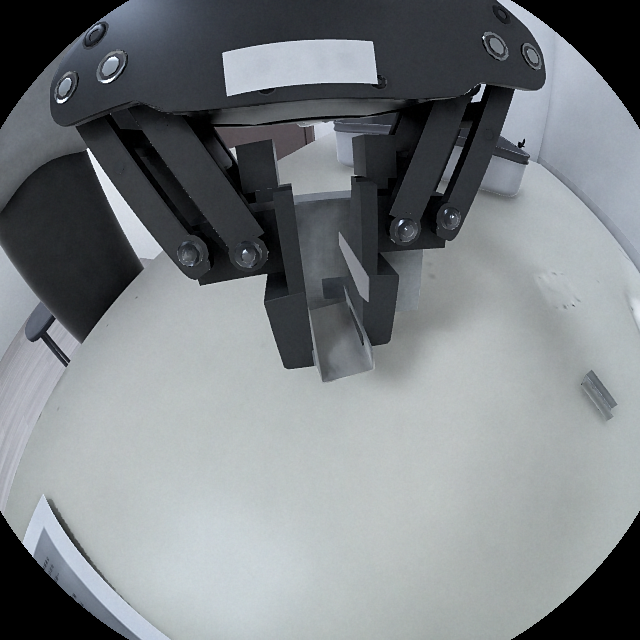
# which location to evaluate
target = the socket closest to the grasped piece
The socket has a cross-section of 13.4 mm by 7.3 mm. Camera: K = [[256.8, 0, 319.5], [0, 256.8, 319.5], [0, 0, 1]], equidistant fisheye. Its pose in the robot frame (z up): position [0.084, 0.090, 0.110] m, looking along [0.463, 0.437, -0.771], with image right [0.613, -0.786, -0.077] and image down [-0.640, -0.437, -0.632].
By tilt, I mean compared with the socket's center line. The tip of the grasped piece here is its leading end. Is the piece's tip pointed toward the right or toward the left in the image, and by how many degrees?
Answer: Toward the left, 4.2°
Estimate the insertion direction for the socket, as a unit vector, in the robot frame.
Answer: [0.71, 0.64, -0.28]
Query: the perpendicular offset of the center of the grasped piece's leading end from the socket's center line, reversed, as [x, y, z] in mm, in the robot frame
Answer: [4.0, -4.4, 0.1]
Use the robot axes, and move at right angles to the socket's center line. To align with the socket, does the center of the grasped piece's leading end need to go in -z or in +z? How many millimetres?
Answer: 0 mm
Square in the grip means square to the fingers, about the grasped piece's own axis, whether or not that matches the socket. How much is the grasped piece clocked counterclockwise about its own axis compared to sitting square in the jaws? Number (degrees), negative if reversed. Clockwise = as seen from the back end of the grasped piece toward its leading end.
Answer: 7.8
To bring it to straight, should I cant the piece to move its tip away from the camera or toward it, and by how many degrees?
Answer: Tip away from the camera, 4.1°
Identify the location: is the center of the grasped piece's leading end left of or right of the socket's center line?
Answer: Left
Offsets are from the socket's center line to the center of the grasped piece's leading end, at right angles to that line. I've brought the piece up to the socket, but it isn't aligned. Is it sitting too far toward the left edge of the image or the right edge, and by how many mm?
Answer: The left edge, 6 mm
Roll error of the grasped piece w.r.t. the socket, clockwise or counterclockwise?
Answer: Counterclockwise
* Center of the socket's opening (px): (343, 287)
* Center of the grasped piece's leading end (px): (326, 298)
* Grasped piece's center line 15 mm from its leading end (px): (335, 330)
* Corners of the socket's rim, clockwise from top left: (321, 278), (364, 274), (364, 295), (323, 299)
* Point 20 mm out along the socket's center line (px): (354, 323)
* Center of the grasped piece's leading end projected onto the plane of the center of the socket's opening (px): (324, 289)
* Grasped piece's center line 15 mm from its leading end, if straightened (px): (330, 328)
